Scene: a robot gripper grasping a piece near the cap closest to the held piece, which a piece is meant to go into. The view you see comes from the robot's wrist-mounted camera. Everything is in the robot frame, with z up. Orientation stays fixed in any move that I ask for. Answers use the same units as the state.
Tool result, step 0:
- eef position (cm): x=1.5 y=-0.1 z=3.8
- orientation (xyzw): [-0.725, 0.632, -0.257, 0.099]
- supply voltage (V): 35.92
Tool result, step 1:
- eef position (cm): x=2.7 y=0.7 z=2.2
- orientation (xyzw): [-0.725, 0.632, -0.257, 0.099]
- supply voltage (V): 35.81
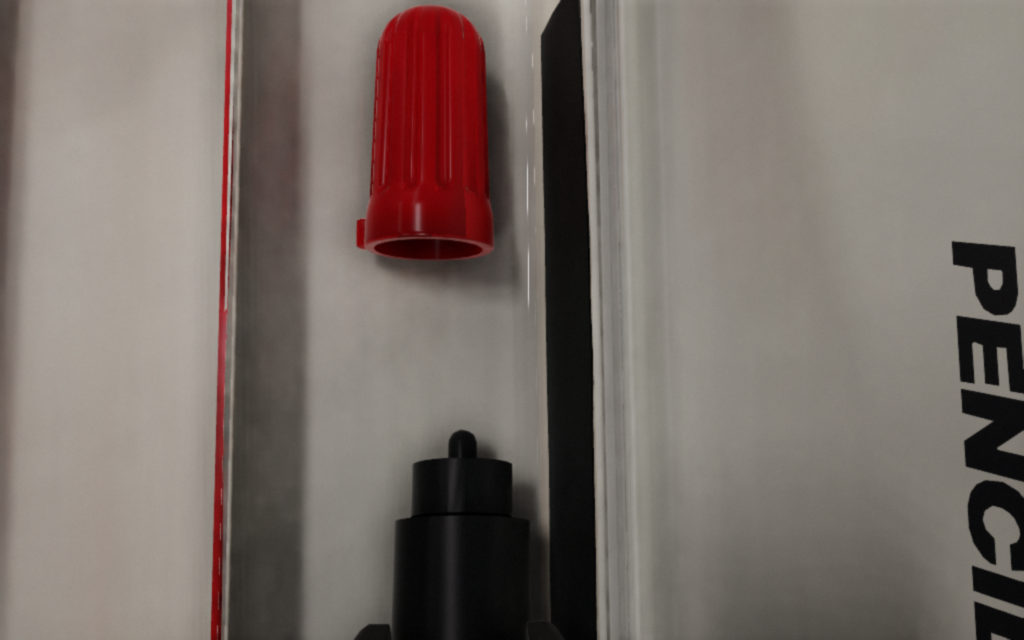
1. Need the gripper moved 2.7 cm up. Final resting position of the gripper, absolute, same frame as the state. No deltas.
x=2.7 y=0.7 z=4.9

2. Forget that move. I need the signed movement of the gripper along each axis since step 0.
x=1.2 y=0.8 z=-1.6

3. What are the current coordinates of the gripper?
x=2.7 y=0.7 z=2.2

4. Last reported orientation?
[-0.725, 0.632, -0.257, 0.099]
